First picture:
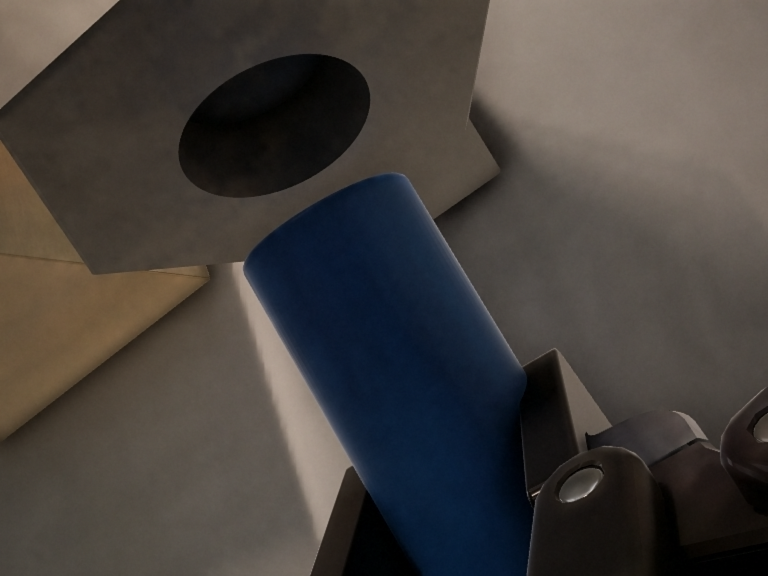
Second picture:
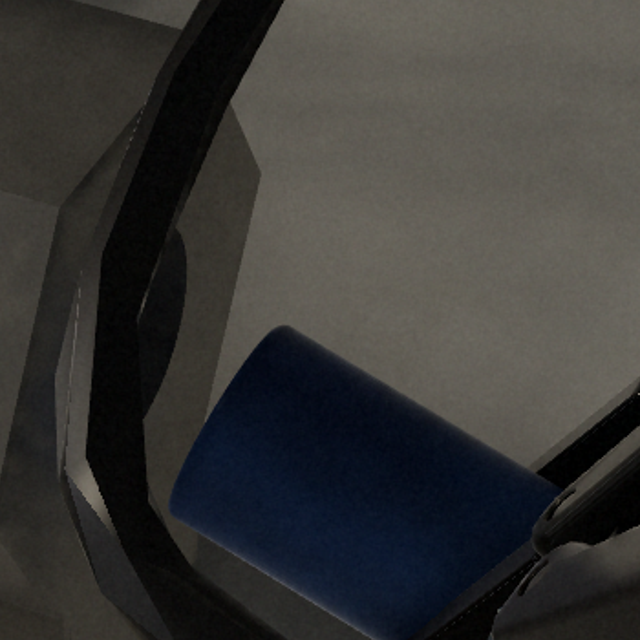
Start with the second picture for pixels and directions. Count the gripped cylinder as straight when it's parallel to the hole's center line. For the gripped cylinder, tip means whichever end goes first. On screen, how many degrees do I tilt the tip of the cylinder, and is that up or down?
14°, down

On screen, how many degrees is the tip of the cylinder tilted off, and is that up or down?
14°, up

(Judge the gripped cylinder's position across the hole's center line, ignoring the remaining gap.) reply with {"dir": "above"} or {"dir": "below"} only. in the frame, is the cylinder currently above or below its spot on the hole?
{"dir": "below"}

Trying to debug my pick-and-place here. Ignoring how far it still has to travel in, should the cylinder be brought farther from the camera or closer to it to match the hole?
Closer

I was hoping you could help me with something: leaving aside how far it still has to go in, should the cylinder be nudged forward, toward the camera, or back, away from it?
forward

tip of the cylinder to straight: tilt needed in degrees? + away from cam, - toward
+11°
